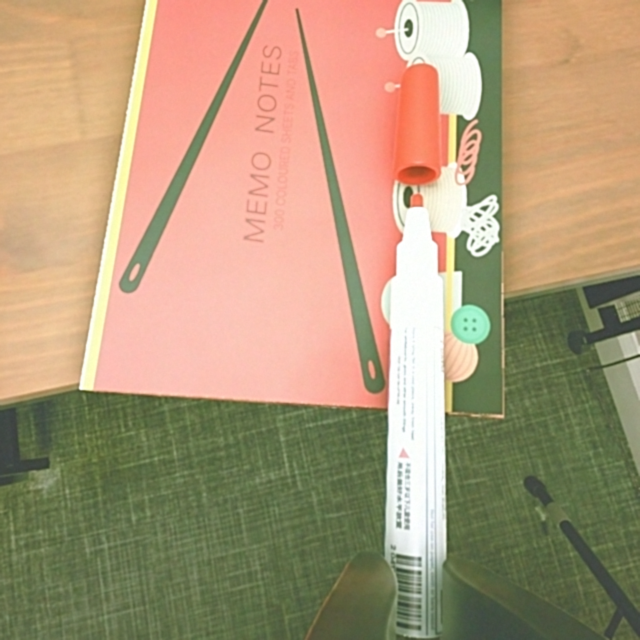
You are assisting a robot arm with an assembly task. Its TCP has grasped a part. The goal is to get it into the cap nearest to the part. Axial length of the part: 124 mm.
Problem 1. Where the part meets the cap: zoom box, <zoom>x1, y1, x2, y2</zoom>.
<zoom>310, 140, 470, 300</zoom>
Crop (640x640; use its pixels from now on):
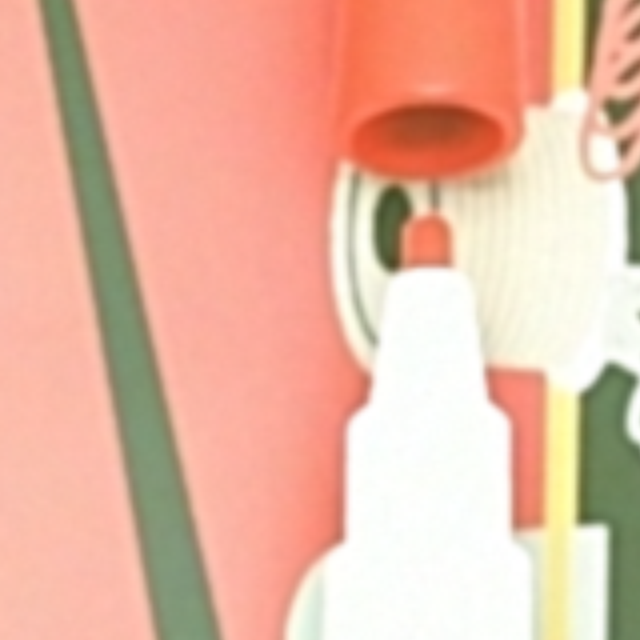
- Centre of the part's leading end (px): (429, 221)
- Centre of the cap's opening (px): (427, 139)
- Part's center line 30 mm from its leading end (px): (426, 575)
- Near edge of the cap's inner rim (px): (428, 101)
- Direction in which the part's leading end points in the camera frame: [0.06, -0.97, 0.24]
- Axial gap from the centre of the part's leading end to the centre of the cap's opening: 5.1 mm
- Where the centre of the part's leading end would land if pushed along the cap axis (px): (431, 161)
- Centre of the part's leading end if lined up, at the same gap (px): (425, 200)
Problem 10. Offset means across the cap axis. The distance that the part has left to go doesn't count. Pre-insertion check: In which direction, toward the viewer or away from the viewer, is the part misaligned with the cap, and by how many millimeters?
Away from the viewer, 3.8 mm
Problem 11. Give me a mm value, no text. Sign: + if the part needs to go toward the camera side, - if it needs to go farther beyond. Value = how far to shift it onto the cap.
3.8
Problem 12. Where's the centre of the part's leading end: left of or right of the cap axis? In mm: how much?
Right, 0.3 mm
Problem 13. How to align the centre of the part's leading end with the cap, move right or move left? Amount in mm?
Left, 0.3 mm
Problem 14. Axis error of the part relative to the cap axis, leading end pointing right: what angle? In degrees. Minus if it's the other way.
-1
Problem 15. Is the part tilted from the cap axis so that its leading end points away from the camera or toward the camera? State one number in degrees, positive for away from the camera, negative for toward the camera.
+4
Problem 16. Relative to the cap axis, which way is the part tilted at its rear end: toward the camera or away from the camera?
Toward
